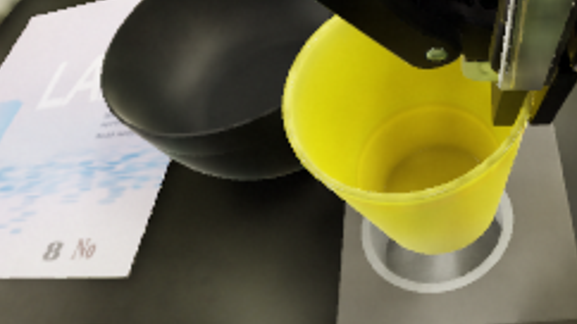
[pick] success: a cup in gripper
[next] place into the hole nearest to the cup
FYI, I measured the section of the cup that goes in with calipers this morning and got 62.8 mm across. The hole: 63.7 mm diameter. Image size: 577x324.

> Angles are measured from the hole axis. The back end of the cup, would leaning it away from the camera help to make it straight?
Yes
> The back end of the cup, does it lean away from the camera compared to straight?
No
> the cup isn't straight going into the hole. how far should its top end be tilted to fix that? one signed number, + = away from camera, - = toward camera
+9°
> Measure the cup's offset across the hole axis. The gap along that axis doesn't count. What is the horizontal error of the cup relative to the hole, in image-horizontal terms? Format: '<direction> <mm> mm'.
right 4.2 mm
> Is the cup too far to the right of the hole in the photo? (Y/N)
Y
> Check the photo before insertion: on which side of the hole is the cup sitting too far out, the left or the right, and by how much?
The right, 4.2 mm
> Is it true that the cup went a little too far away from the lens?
Yes
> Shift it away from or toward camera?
Toward
